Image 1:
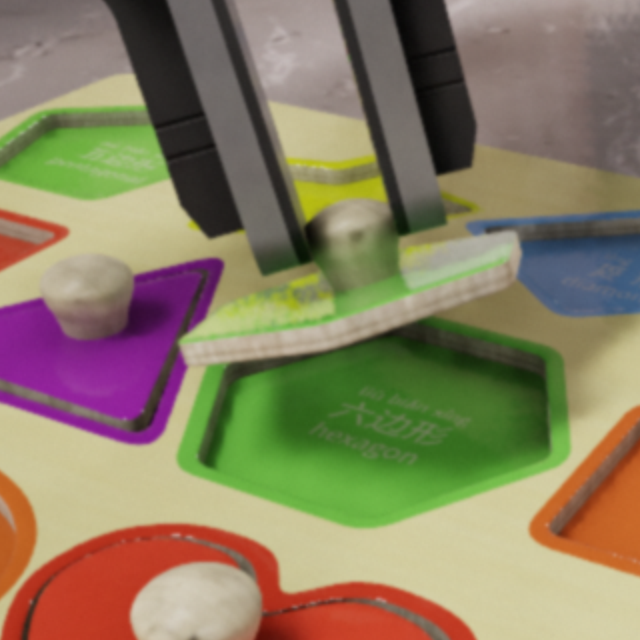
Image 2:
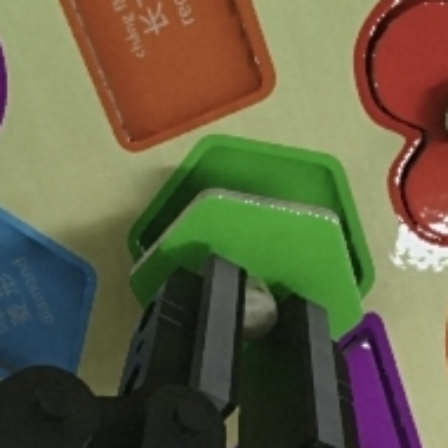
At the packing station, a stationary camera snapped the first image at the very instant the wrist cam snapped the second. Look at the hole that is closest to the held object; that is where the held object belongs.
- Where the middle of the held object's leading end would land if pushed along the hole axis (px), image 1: (369, 393)
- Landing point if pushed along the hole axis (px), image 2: (248, 274)
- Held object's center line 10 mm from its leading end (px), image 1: (341, 237)
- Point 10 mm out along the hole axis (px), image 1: (377, 342)
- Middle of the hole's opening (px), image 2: (250, 259)

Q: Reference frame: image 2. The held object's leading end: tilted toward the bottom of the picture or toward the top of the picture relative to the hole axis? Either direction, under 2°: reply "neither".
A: Up

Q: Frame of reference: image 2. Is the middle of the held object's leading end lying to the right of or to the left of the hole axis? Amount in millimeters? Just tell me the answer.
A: 0 mm
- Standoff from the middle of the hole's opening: 14 mm
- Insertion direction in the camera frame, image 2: [0.08, -0.33, 0.94]

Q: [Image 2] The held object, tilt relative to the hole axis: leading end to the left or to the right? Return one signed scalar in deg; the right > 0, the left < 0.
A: -0.9
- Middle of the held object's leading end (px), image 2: (247, 289)
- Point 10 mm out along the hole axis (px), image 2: (250, 268)
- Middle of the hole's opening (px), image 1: (382, 404)
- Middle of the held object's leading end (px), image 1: (363, 307)

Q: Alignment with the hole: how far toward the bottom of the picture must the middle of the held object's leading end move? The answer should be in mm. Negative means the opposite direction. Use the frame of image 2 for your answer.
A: -4

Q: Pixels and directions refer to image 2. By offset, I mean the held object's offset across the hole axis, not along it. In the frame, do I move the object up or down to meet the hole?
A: up
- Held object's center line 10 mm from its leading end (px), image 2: (247, 318)
